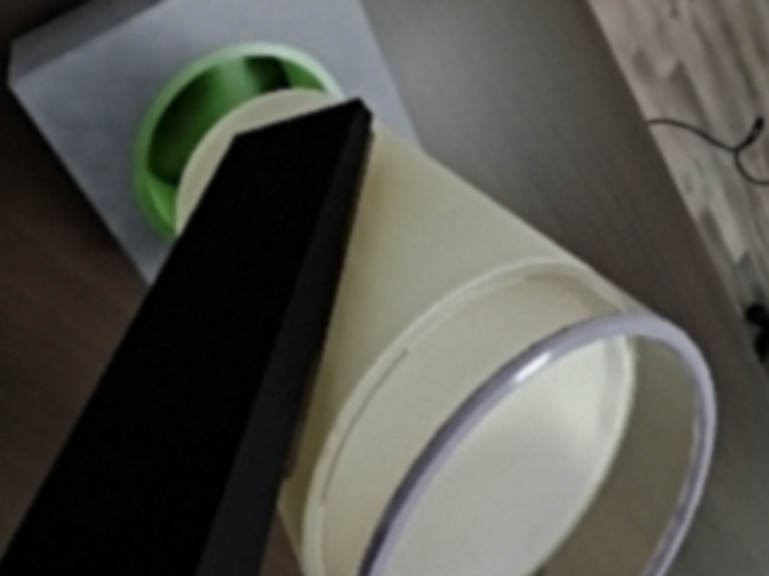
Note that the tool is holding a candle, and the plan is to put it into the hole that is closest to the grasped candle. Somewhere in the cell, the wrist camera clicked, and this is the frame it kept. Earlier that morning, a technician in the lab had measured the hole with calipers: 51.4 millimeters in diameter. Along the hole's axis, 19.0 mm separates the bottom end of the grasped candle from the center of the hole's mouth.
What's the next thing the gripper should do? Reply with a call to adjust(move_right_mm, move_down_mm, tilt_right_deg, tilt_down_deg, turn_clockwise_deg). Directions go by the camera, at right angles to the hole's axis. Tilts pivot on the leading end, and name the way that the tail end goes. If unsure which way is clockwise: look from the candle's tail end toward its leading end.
adjust(-1.5, -1.9, 1, -1, 0)
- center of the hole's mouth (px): [250, 152]
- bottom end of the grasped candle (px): [283, 190]
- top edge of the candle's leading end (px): [282, 87]
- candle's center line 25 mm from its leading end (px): [329, 247]
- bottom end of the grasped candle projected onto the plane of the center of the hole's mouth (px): [256, 158]
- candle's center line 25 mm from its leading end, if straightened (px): [332, 245]
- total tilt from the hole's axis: 2 degrees
